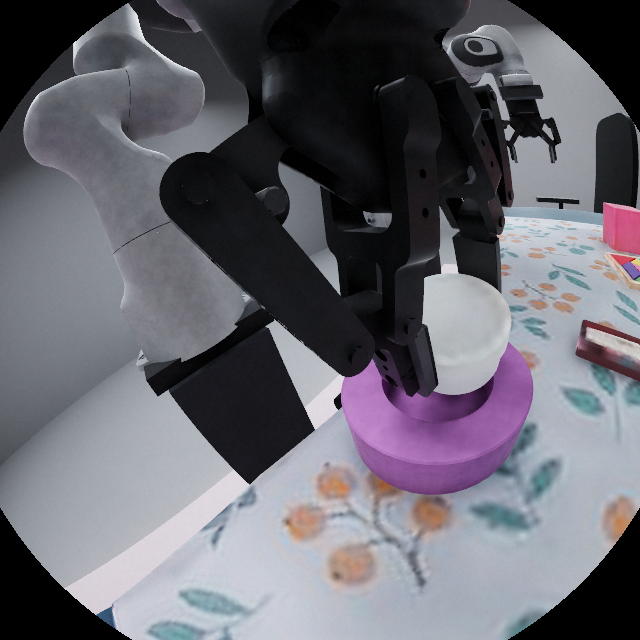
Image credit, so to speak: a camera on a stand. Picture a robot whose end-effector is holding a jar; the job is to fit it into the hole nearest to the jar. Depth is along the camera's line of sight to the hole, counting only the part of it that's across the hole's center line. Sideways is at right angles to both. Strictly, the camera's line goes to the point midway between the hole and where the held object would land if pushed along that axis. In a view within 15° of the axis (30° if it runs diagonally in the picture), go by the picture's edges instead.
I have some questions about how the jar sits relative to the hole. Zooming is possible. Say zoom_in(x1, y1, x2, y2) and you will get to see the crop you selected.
zoom_in(340, 260, 550, 470)
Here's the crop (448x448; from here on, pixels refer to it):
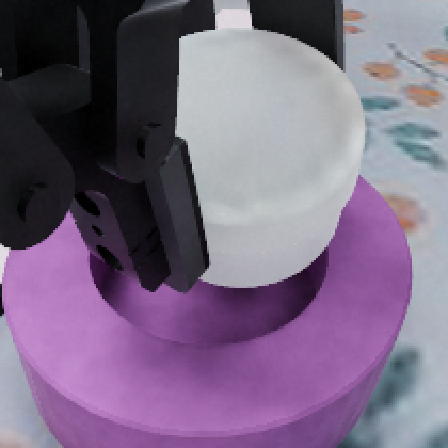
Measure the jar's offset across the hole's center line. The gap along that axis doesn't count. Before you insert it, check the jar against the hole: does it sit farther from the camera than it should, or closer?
Farther
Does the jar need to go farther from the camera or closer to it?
Closer to the camera, by 10 mm.
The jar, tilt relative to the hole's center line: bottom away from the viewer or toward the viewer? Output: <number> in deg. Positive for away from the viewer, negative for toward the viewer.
15
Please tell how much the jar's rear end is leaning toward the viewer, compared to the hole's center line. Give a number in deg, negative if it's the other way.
15
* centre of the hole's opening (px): (207, 244)
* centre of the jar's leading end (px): (238, 195)
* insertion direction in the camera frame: [0.27, 0.86, 0.44]
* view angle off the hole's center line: 47 degrees
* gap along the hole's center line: 7 mm
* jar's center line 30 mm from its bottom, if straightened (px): (235, 82)
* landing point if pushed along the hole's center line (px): (237, 217)
